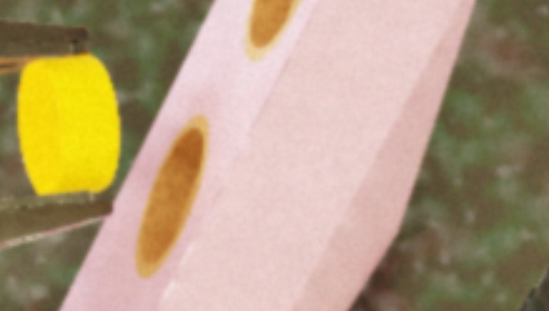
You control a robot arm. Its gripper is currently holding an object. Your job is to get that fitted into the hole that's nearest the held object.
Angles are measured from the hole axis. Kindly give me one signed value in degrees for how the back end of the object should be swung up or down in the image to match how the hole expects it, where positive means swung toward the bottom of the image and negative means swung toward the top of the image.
-24°
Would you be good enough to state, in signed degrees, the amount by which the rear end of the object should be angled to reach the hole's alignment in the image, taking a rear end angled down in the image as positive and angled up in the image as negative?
-24°
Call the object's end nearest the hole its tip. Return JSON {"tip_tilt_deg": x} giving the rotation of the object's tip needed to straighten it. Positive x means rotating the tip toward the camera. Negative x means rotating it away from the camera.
{"tip_tilt_deg": 8}
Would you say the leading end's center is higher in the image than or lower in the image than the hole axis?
higher
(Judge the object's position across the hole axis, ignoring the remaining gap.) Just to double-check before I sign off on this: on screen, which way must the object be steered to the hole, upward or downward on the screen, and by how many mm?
Downward, 9 mm
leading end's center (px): x=97, y=122
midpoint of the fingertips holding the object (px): x=89, y=124
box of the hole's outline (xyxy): [141, 126, 203, 265]
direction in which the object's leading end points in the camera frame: [0.93, -0.09, 0.34]
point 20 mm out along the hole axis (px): x=84, y=163
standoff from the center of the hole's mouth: 20 mm
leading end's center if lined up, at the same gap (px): x=83, y=163
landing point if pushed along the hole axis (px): x=185, y=155
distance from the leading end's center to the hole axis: 9 mm
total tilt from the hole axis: 25°
